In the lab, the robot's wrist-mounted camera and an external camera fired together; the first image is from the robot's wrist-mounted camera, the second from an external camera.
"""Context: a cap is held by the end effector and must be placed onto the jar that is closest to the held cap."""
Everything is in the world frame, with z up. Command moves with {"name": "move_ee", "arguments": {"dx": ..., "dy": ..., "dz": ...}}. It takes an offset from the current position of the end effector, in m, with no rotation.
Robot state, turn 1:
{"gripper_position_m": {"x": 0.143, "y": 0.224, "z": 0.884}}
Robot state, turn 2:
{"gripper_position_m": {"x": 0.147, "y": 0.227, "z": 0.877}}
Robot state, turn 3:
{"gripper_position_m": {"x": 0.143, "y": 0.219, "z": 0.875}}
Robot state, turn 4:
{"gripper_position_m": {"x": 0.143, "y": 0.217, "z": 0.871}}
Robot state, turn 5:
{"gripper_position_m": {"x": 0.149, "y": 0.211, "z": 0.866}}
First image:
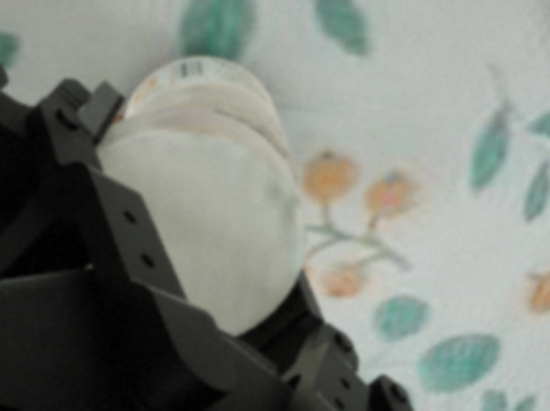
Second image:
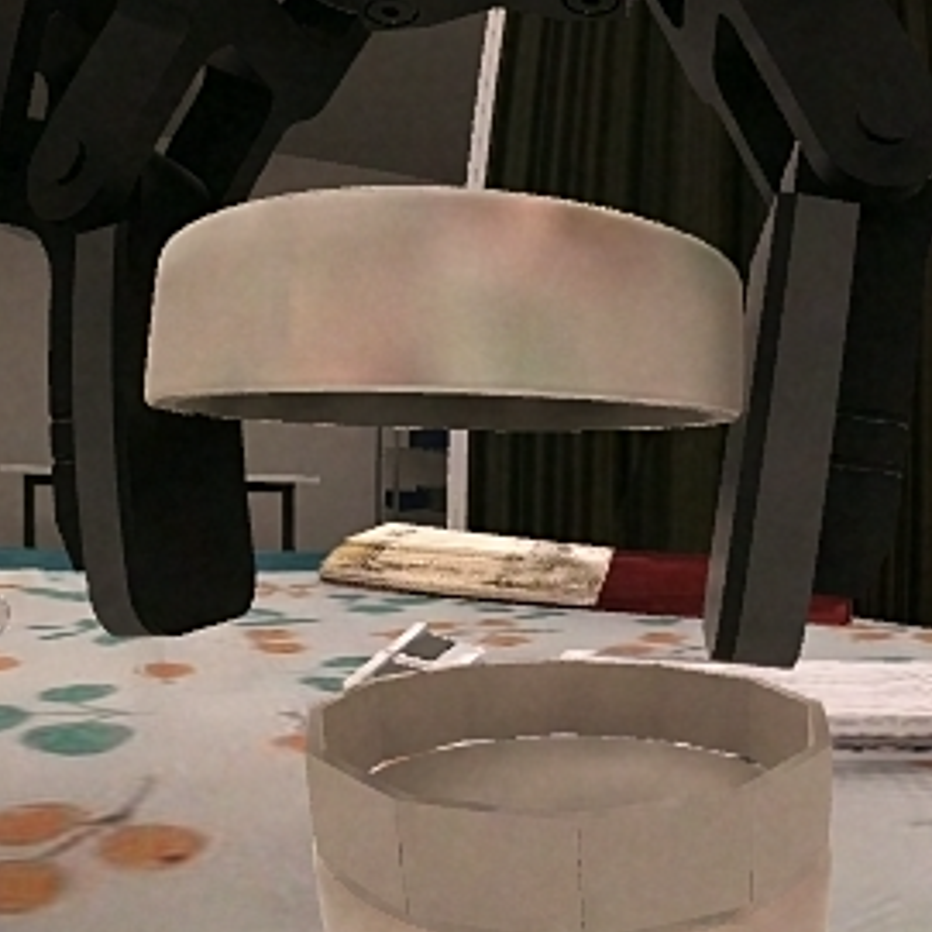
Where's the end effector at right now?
{"x": 0.149, "y": 0.211, "z": 0.866}
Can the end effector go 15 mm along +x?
{"name": "move_ee", "arguments": {"dx": 0.015, "dy": 0.000, "dz": 0.000}}
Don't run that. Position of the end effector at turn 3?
{"x": 0.143, "y": 0.219, "z": 0.875}
